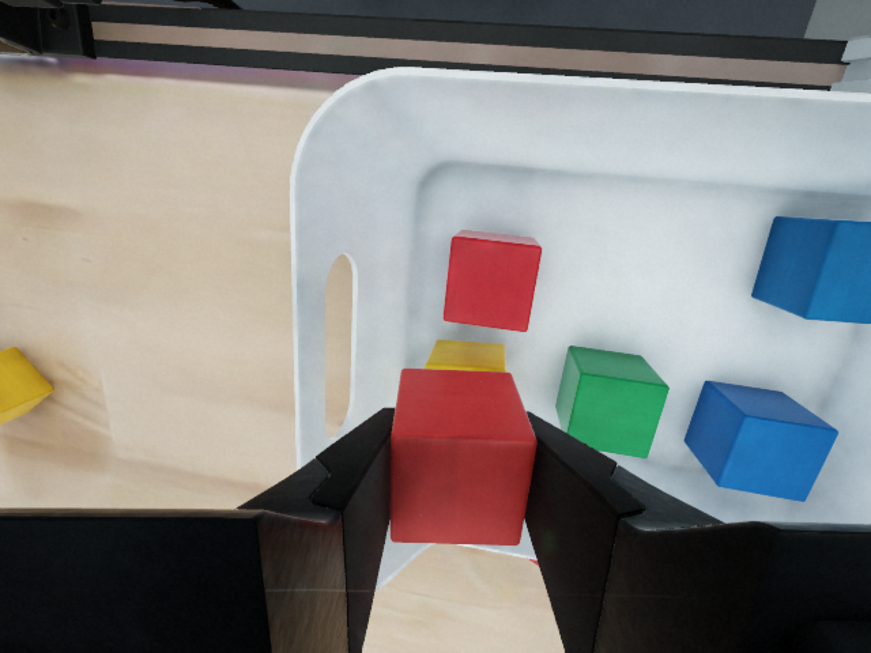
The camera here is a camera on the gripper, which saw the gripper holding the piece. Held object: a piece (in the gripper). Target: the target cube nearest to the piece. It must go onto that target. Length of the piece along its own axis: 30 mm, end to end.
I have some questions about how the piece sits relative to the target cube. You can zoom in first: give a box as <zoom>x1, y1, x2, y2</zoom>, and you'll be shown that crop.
<zoom>310, 190, 690, 570</zoom>
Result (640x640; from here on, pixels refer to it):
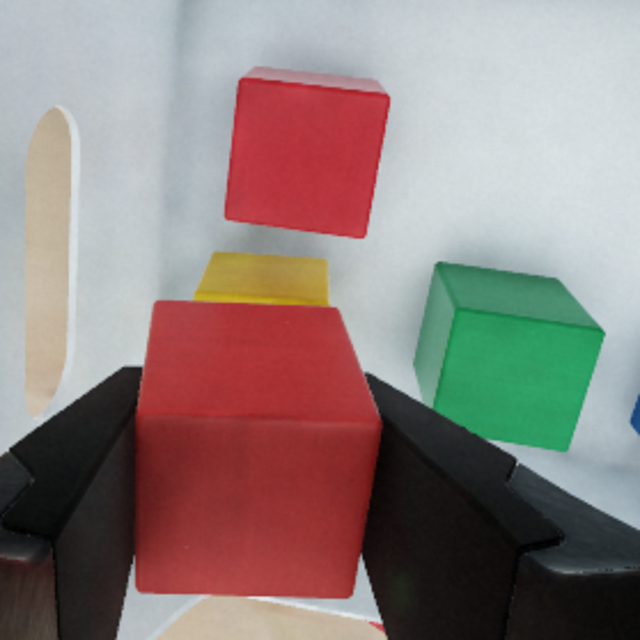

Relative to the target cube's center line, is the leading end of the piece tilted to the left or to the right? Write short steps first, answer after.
Leading end at (240, 379)
30 mm back along its center line: (252, 514)
If it were straight, that would be at (214, 499)
The difference has a component of 39.8 px to the right
At about 7.9 px/mm, that's 39.8 / 7.9 = 5.0 mm
Its back end leans asin(5.0 / 30) = 10° that way, so its leading end points to the left
So: left

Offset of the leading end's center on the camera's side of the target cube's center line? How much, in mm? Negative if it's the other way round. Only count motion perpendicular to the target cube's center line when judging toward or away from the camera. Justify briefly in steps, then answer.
Leading end at (240, 379), target cube at (257, 359)
Gap along the axis ≈ 36.2 mm
Pushed straight on, it lands at (259, 295)
Its miss has a component of 63.0 px nearer to the camera
Scale that way ≈ 4.08 px/mm
Offset = 63.0 / 4.08 = 15.4 mm
So: +15.4

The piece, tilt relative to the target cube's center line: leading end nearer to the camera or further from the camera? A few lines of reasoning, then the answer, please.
If it were straight, the piece would be seen about 31° from end-on
It's seen about 34° from end-on
Its back end leans 34 - 31 = 3° further from the camera, so its leading end points nearer to the camera
So: nearer

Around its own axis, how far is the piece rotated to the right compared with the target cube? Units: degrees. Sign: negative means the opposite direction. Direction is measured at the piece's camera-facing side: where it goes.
+2

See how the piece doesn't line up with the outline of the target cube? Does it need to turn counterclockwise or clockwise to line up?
counterclockwise

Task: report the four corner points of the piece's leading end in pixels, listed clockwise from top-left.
(152, 296), (340, 303), (320, 454), (150, 448)

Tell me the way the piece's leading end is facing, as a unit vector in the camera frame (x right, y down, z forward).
[-0.01, -0.37, 0.93]

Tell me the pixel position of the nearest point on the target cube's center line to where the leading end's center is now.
(239, 458)
